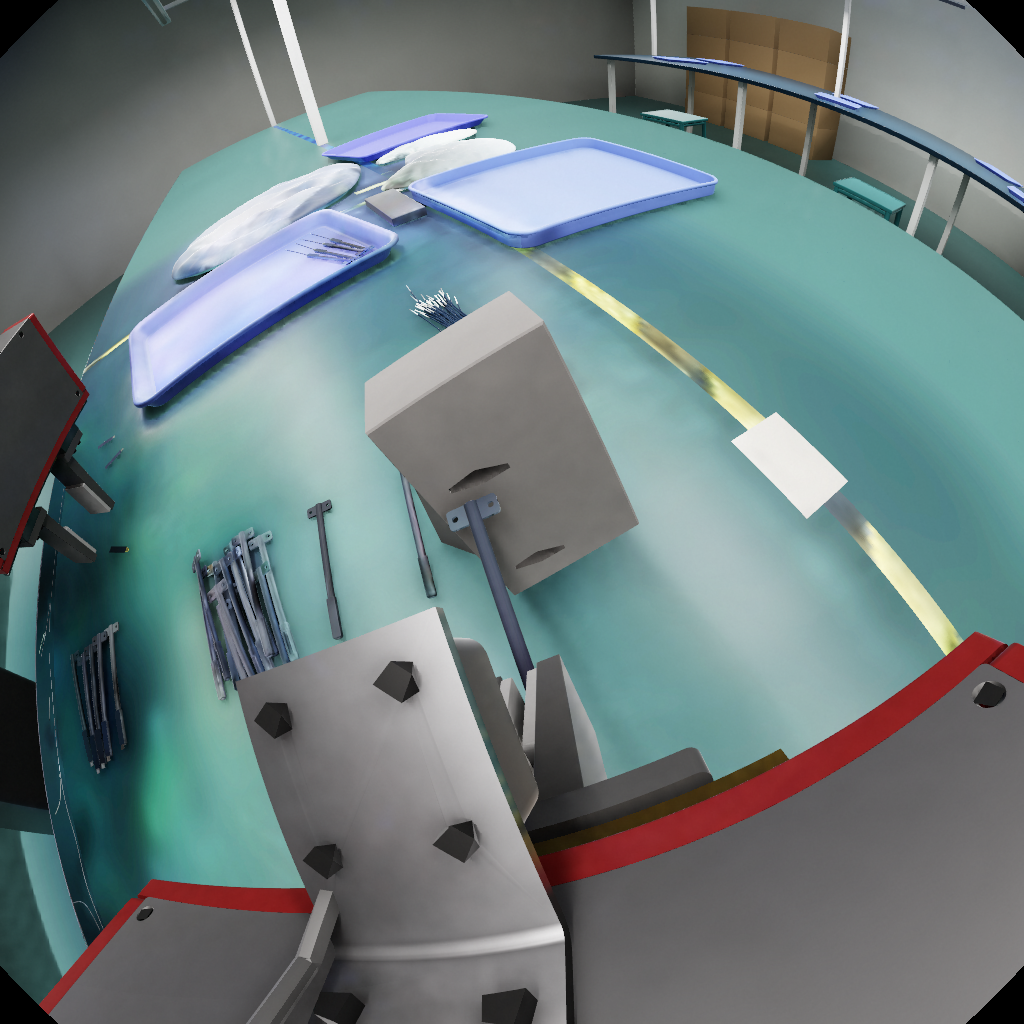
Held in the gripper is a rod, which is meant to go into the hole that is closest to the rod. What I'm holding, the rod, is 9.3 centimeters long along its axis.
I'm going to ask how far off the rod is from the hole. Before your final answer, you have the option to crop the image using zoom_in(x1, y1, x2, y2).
zoom_in(280, 390, 590, 700)
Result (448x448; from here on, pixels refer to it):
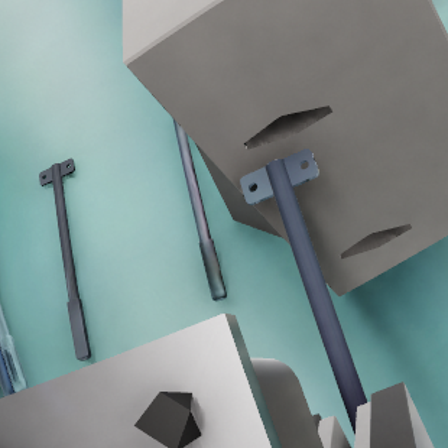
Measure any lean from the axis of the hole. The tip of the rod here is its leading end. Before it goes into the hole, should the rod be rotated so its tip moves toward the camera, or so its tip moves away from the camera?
It should be rotated so its tip moves away from the camera.
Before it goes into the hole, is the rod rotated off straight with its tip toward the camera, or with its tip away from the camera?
It's rotated with its tip toward the camera.
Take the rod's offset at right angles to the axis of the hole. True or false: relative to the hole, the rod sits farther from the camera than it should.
True
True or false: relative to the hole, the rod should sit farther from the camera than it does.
False
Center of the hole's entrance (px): (286, 126)
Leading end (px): (274, 163)
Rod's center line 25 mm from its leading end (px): (306, 259)
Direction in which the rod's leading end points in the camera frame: [-0.32, -0.84, 0.45]
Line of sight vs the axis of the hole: 37 deg
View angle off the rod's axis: 61 deg
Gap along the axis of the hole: 2 mm
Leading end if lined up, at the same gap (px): (289, 132)
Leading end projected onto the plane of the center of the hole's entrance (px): (272, 157)
